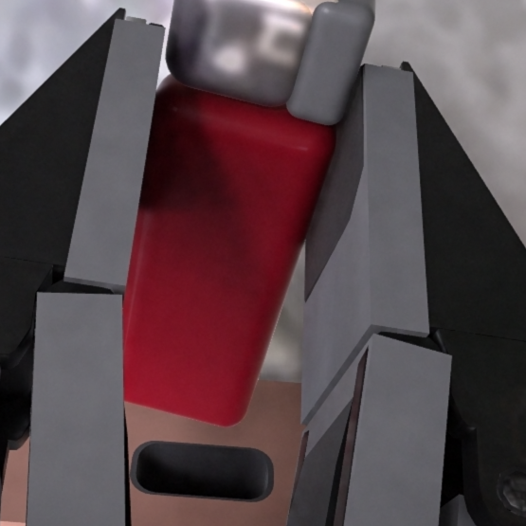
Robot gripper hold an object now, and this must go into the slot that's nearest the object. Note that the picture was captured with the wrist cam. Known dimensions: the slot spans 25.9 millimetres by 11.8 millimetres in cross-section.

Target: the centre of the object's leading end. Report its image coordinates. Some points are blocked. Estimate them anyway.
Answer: (175, 400)
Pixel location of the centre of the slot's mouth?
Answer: (202, 470)
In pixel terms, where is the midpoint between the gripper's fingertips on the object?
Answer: (243, 125)
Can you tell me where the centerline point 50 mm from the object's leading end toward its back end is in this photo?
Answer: (234, 171)
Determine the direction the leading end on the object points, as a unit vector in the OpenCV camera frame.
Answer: [-0.17, 0.73, 0.66]
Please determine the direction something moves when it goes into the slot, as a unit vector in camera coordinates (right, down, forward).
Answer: [-0.04, 0.74, 0.67]
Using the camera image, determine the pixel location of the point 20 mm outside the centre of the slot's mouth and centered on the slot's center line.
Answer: (207, 405)
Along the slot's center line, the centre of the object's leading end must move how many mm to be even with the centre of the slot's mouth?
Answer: 22.5 mm
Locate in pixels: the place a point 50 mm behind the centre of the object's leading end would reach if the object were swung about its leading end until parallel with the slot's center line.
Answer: (186, 166)
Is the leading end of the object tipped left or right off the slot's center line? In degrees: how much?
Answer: Left, 7.6°
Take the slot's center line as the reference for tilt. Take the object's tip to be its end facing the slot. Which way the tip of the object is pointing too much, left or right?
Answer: It points too much to the left.
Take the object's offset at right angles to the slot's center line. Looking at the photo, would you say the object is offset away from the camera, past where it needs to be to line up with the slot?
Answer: No
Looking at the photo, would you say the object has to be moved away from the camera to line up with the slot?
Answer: Yes
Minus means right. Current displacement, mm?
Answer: 5.8 mm
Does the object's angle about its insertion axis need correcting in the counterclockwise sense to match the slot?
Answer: Yes.
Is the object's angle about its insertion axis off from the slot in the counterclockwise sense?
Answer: No.
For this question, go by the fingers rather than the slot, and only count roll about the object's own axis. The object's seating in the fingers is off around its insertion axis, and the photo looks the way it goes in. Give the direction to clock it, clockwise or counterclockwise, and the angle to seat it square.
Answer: counterclockwise, 8.2°
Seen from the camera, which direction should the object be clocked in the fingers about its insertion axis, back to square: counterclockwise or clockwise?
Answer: counterclockwise
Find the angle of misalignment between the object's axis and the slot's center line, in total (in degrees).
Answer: 7.6°
